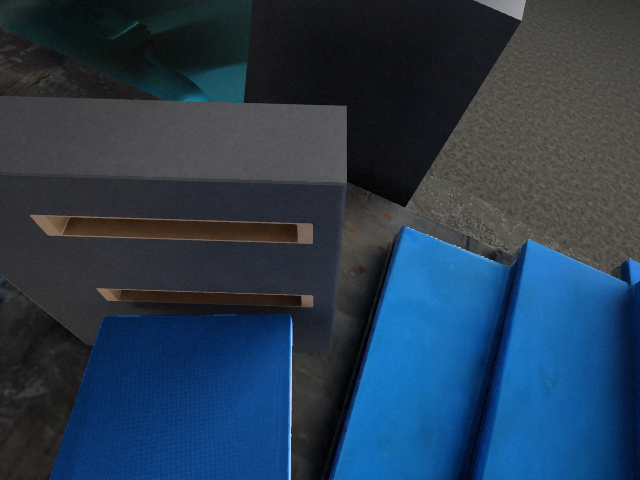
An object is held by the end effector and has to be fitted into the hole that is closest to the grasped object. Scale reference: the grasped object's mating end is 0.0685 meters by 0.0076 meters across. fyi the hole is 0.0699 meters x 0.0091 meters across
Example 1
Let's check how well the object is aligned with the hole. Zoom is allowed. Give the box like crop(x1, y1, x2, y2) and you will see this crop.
crop(10, 110, 380, 480)
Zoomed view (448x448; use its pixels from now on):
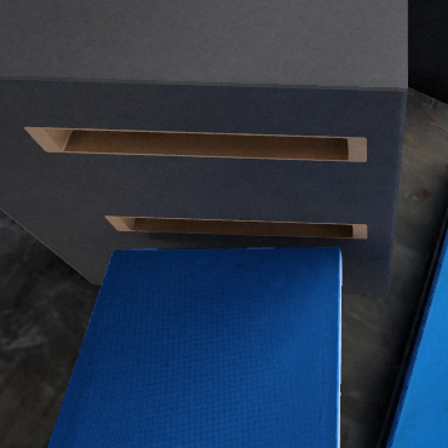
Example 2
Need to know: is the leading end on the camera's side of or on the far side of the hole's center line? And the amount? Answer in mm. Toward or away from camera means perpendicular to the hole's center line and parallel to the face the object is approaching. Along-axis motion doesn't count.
Far side, 3.5 mm
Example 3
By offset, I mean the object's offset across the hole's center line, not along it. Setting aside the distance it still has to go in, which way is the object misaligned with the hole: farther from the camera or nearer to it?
Farther
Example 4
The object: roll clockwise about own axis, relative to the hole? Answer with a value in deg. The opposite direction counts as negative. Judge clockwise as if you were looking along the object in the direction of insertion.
-1
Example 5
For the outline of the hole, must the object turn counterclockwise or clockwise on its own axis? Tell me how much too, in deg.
Clockwise, 1°
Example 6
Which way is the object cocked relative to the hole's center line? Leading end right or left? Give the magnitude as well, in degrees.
Left, 1°
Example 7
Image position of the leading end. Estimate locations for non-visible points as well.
[231, 250]
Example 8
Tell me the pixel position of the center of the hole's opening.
[238, 227]
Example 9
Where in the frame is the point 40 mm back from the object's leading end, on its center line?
[206, 392]
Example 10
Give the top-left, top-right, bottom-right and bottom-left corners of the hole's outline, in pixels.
[119, 217], [352, 224], [353, 237], [130, 230]
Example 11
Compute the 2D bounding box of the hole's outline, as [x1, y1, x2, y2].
[119, 217, 353, 237]
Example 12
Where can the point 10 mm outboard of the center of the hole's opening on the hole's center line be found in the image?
[232, 258]
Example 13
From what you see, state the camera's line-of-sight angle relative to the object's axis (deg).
67°
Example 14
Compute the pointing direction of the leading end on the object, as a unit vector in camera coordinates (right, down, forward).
[0.01, -0.83, 0.55]
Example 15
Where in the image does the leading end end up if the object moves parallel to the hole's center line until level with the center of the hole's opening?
[235, 232]
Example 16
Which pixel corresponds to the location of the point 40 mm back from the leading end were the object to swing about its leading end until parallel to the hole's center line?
[203, 392]
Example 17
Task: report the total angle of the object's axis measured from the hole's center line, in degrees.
1°
